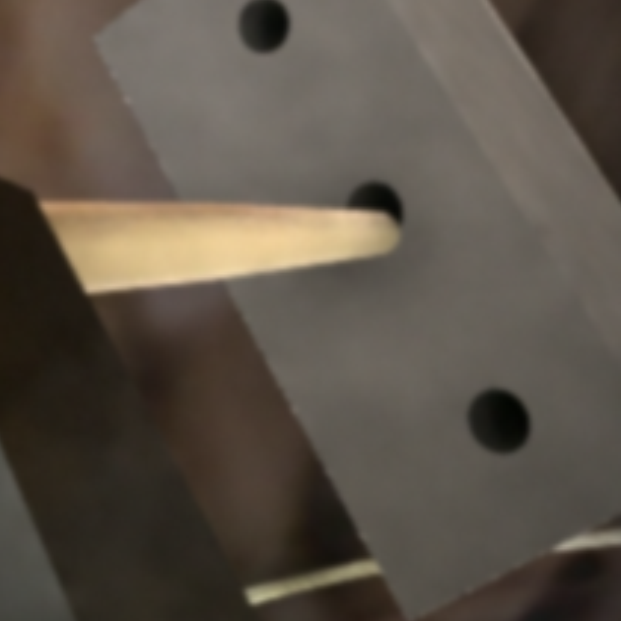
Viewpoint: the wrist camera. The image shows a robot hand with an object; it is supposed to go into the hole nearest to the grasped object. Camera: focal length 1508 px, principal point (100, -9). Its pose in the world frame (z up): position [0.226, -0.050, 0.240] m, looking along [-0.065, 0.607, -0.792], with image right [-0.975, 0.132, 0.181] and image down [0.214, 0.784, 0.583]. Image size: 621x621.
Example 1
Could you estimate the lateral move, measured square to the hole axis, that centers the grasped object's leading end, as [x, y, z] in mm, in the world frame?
[2.9, -0.5, -3.9]

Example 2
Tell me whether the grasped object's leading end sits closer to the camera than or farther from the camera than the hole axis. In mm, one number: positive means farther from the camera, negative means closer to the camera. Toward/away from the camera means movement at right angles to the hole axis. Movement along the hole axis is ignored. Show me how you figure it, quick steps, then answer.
Leading end at (384, 232), hole at (374, 212)
Gap along the axis ≈ 6.8 mm
Pushed straight in, it lands at (404, 229)
Its miss has a component of 26.5 px closer to the camera
Scale that way ≈ 6.74 px/mm
Offset = 26.5 / 6.74 = 3.9 mm
=> -3.9

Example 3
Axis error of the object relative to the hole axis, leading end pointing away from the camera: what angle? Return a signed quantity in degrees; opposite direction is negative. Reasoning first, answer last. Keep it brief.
If it were straight, the object would be seen about 24° from end-on
It's seen about 18° from end-on
Its back end leans 24 - 18 = 6° closer to the camera, so its leading end points farther from the camera
=> +6

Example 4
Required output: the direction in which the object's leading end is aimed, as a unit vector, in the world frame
[-0.49, 0.69, -0.53]

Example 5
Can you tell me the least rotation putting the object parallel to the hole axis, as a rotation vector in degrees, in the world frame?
[-1, 3, 5]

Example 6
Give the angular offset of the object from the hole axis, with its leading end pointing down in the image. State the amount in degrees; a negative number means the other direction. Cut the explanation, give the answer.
+2

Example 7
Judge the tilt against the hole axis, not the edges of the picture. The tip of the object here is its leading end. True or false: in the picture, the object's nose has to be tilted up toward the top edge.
True
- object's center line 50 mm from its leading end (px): (236, 240)
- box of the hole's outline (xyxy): [346, 181, 403, 242]
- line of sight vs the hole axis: 24°
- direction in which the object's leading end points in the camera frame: [0.47, 0.12, 0.87]
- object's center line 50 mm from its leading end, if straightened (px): (195, 263)
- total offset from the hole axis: 4.9 mm
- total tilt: 6°
